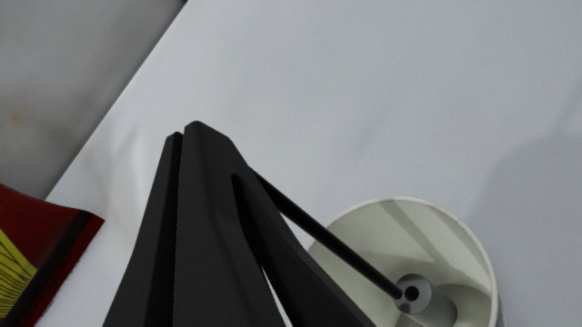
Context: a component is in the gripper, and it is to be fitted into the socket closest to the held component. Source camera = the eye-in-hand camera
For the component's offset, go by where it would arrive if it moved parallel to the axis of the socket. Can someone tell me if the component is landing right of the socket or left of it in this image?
It's landing left of it.
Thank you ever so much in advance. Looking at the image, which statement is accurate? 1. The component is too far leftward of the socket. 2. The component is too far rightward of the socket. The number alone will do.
1
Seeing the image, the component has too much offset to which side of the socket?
The left
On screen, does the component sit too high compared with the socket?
No
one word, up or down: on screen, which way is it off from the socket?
down
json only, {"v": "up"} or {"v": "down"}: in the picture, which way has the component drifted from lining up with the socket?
{"v": "down"}
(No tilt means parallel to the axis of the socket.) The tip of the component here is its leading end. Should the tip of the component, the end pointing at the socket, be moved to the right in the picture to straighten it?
No
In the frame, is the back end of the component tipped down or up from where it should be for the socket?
up
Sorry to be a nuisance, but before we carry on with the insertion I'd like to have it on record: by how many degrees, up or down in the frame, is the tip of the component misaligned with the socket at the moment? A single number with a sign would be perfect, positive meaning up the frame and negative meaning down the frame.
-4.1°
